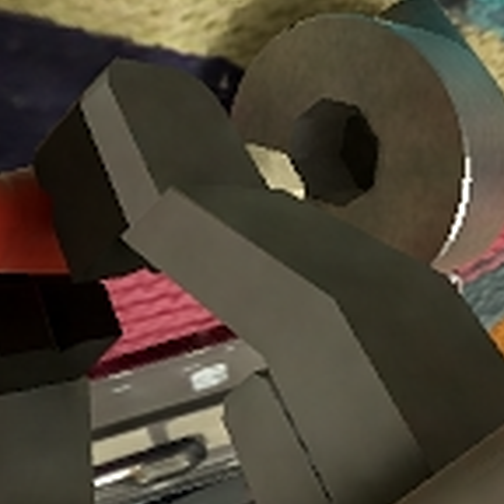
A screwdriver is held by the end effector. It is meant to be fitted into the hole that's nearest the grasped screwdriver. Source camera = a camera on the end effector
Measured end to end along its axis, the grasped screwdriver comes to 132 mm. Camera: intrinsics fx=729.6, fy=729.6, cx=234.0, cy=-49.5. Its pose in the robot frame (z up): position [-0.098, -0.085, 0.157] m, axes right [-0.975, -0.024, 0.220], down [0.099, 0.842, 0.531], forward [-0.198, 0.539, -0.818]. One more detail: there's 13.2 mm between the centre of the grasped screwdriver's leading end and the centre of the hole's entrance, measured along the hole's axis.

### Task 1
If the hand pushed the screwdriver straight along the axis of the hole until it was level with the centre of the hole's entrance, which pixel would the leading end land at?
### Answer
(308,188)
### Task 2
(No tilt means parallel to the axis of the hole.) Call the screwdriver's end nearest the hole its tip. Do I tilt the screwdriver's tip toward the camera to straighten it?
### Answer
Yes.
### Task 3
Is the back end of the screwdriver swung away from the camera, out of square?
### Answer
No
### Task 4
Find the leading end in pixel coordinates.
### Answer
(265,194)
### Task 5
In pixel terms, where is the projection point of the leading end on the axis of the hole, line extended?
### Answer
(290,154)
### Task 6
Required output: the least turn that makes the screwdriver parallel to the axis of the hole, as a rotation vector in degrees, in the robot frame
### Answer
[0, 1, 2]
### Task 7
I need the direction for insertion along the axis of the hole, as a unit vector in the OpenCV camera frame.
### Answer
[0.62, 0.18, 0.76]
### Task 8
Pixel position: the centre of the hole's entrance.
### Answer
(332,151)
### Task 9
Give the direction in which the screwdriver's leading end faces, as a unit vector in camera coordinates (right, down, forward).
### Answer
[0.58, 0.20, 0.79]
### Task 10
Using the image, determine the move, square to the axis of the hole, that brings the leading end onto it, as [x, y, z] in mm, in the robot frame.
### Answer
[-4.4, -7.0, -1.5]
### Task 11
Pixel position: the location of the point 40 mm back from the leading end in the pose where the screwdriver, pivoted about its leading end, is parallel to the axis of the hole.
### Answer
(75,219)
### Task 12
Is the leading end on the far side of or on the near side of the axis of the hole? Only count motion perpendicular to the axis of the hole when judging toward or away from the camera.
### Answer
Far side
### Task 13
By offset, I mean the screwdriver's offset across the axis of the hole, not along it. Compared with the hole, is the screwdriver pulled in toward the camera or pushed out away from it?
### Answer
Pushed out
